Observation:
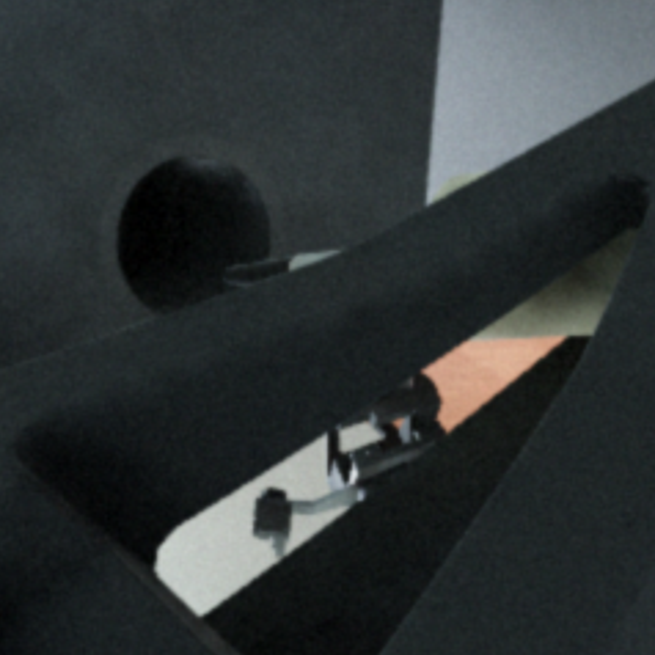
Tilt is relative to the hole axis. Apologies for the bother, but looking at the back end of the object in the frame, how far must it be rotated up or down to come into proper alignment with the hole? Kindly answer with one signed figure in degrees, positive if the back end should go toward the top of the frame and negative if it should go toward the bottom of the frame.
-12°
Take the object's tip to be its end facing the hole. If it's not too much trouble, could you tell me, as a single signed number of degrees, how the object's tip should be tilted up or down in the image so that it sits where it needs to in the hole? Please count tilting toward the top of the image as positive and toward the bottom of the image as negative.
+12°
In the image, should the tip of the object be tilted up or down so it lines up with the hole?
up
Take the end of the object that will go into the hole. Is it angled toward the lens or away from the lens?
Toward the lens
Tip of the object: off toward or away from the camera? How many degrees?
Toward, 19°
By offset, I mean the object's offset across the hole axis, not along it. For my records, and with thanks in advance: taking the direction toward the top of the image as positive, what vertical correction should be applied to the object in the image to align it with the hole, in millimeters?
+3 mm
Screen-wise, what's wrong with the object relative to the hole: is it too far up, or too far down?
It's too far down on the screen.
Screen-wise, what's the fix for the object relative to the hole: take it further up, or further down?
Take it further up on the screen.
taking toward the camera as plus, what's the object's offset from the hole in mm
+3 mm
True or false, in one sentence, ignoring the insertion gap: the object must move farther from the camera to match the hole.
True, it must move farther from the camera.
